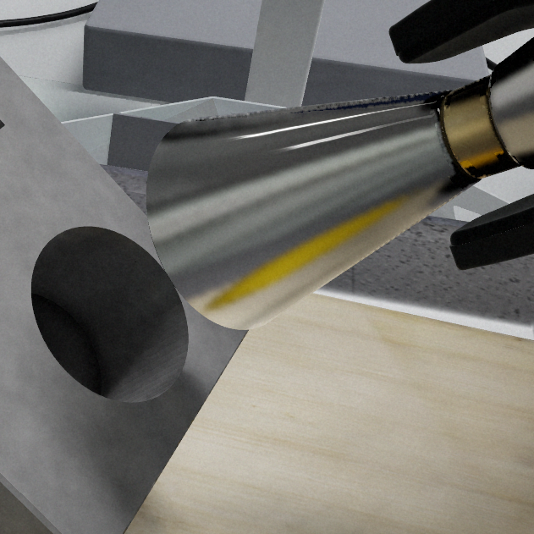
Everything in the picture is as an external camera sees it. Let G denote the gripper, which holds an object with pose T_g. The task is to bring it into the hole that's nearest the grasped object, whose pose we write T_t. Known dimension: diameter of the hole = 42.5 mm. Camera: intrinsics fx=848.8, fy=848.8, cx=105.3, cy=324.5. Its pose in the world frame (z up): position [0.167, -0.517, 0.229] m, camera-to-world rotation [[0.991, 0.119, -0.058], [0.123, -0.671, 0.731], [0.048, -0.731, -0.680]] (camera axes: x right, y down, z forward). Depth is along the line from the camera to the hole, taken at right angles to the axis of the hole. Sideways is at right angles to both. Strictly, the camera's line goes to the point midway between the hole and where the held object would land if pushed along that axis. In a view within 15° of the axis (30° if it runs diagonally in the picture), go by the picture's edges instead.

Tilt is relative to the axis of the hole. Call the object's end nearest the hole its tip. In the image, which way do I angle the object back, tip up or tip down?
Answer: Tip down
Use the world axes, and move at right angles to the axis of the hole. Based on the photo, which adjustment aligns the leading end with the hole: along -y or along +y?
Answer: -y
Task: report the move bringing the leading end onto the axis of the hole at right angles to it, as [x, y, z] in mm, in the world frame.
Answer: [0.7, -1.8, -1.0]
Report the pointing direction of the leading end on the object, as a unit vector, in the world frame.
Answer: [-0.63, 0.37, -0.68]
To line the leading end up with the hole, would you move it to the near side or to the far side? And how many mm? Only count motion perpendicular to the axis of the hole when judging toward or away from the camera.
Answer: 1.1 mm to the near side
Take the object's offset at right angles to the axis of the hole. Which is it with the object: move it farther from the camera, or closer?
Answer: Move it closer to the camera, 1.1 mm.
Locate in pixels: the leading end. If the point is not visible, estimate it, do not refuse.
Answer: (227, 222)
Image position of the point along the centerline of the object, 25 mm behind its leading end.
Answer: (335, 183)
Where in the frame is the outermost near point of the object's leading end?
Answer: (161, 265)
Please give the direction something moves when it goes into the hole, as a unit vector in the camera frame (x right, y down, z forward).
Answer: [-0.56, 0.37, 0.74]
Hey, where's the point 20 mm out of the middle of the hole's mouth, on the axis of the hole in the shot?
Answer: (168, 274)
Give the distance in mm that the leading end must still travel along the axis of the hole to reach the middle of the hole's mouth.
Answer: 39.1 mm
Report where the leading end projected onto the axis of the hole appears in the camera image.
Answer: (230, 232)
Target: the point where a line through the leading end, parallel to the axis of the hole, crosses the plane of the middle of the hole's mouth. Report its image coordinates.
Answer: (112, 302)
